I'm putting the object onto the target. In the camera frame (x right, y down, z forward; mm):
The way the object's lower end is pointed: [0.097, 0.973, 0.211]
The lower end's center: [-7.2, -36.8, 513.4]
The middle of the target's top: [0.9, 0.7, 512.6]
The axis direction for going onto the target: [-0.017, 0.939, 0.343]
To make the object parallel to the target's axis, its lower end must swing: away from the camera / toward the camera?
Away
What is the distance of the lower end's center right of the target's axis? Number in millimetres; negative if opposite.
-8.6
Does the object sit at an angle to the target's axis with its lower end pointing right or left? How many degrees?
Right, 7 degrees
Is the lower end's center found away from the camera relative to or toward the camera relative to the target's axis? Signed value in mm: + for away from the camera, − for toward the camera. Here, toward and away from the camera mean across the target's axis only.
13.6
